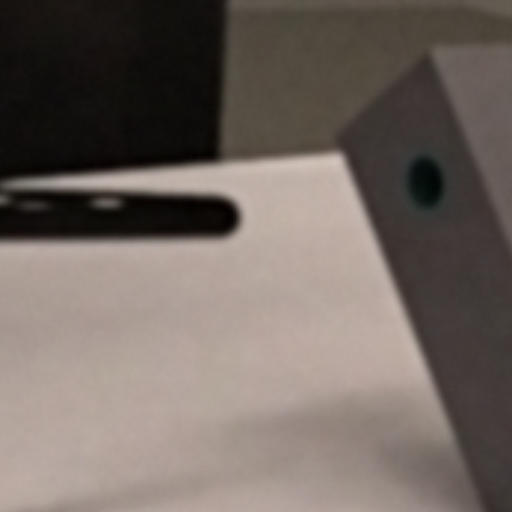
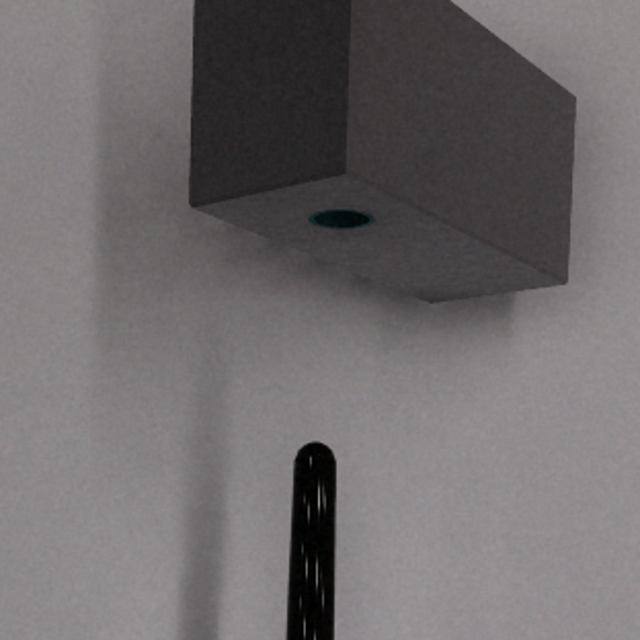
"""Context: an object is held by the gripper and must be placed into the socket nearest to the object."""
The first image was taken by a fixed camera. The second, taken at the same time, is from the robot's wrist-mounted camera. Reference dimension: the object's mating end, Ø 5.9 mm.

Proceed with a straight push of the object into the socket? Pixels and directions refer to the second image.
Not yet. Swing the object's back end 6.0 degrees away from the camera, pivoting on its leading end. Shift the object 2 mm right and 2 mm toward the camera. Then guide it straight in.
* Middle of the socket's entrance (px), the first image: [425, 183]
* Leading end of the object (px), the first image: [237, 217]
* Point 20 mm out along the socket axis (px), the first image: [301, 195]
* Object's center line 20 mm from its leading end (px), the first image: [92, 215]
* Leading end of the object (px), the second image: [315, 442]
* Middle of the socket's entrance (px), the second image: [341, 219]
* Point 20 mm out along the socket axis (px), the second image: [336, 379]
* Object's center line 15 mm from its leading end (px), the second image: [312, 557]
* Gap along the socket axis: 28 mm
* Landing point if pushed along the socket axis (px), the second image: [322, 224]
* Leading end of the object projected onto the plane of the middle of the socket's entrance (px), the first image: [412, 198]
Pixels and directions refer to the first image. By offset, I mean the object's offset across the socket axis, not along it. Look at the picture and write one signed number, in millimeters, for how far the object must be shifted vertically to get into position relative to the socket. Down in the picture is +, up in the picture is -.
-2 mm
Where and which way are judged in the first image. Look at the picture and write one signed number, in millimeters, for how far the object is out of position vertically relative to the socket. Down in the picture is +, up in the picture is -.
+2 mm
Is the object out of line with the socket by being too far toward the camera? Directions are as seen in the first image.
No
